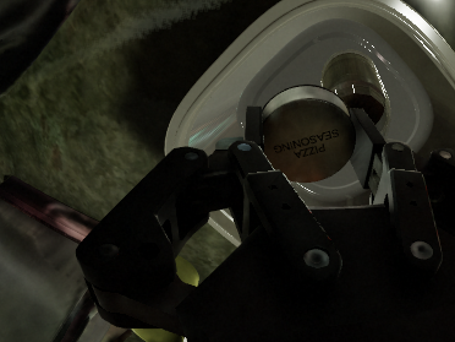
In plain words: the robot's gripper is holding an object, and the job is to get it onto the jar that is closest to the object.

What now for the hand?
Tilt the object's rear end 9° left and 4° to the near side, pivoting on its leading end. Move the object 25.7 mm right and 8.4 mm to the far side. Then slide it straight on.

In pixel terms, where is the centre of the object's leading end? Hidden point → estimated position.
(304, 127)

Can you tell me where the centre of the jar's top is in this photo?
(356, 124)

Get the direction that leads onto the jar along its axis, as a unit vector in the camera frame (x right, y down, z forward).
[0.21, -0.36, 0.91]

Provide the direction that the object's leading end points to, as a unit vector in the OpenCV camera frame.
[0.06, -0.42, 0.91]

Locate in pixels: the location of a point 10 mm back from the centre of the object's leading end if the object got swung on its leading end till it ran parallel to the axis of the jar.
(303, 137)

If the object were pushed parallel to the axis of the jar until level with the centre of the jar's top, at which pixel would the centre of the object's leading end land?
(307, 109)
